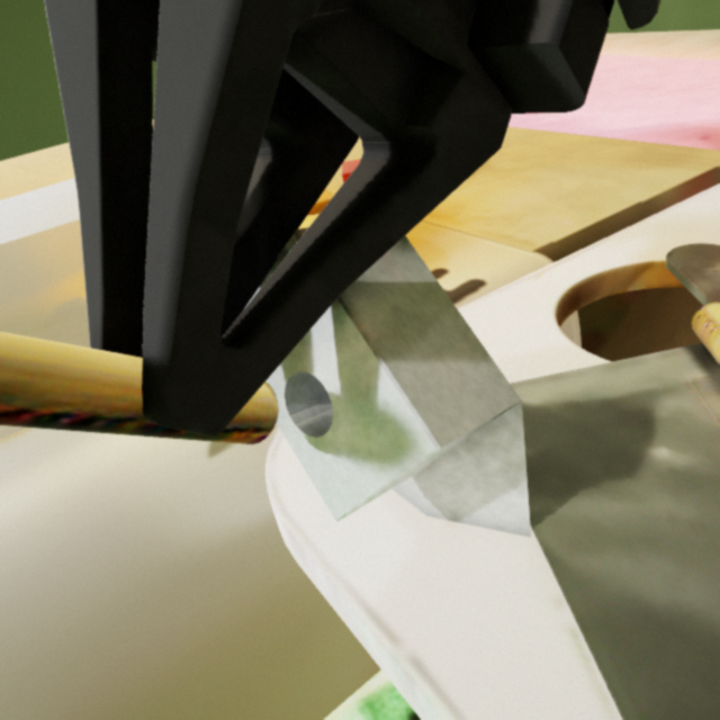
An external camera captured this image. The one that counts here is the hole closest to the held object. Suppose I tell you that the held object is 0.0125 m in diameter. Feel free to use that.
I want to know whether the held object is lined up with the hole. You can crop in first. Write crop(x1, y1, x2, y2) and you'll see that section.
crop(50, 220, 420, 590)
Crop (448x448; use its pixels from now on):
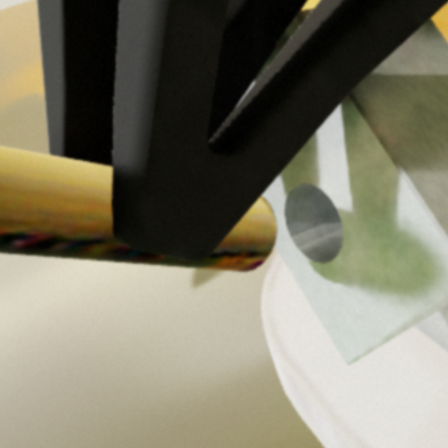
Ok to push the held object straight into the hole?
No. Tilt the held object's back end 20 degrees toward the bottom of the picture and 13 degrees further from the camera, pivoting on its leading end. Shift the held object 2.4 mm toward the bottom of the picture and 1.2 mm further from the camera. Then guide it straight in.
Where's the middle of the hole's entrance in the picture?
[312, 223]
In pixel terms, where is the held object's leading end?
[251, 232]
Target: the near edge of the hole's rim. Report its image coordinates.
[338, 213]
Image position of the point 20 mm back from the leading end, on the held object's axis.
[149, 219]
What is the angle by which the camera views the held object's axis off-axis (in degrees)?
45 degrees
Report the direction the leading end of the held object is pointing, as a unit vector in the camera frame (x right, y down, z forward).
[0.59, 0.15, 0.79]
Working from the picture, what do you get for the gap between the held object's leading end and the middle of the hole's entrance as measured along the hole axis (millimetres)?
13.4 mm
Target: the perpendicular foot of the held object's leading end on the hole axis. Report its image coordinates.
[253, 248]
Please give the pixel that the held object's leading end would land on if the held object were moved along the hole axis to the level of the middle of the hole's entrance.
[311, 208]
